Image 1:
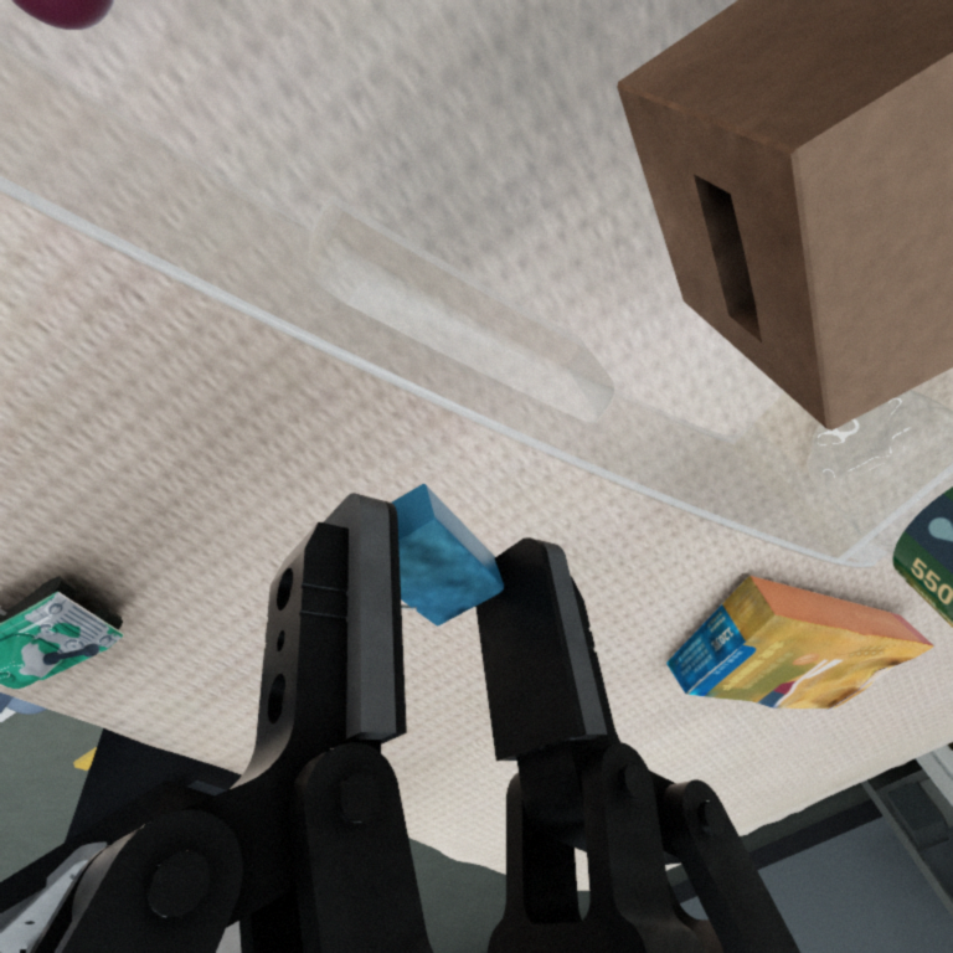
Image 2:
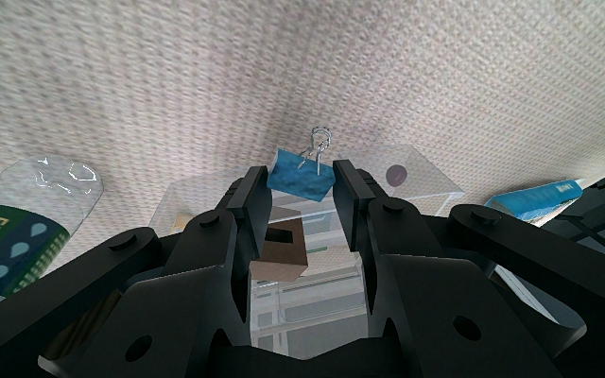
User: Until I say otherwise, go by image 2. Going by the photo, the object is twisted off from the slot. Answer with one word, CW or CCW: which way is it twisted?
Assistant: CW

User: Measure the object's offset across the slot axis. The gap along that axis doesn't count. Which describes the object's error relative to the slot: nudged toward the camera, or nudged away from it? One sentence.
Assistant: It's nudged toward the camera.

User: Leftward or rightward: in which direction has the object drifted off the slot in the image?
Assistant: Leftward

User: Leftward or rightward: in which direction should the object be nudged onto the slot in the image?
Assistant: Rightward

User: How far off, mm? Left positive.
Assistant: 3.5 mm
